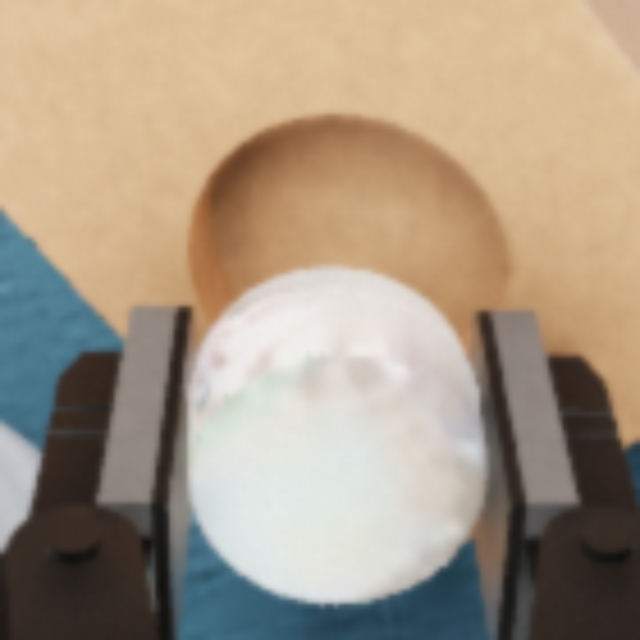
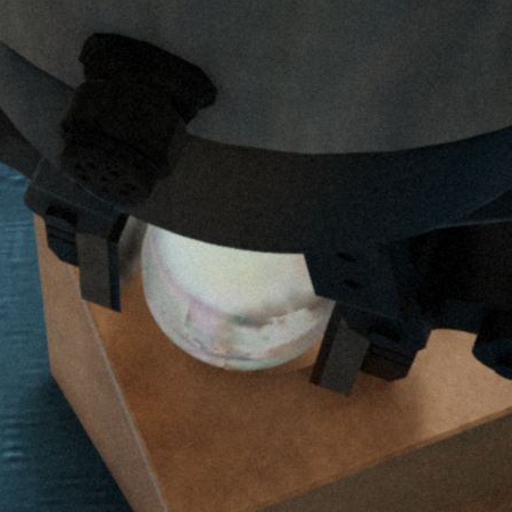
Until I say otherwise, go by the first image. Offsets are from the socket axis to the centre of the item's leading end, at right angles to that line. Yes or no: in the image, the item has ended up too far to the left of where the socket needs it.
No
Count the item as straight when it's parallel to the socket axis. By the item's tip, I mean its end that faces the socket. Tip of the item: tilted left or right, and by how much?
Left by 10°
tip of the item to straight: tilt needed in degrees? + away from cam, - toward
-5°
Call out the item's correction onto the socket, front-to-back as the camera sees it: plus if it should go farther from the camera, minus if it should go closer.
-8.5 mm
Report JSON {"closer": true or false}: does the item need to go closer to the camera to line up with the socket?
{"closer": true}
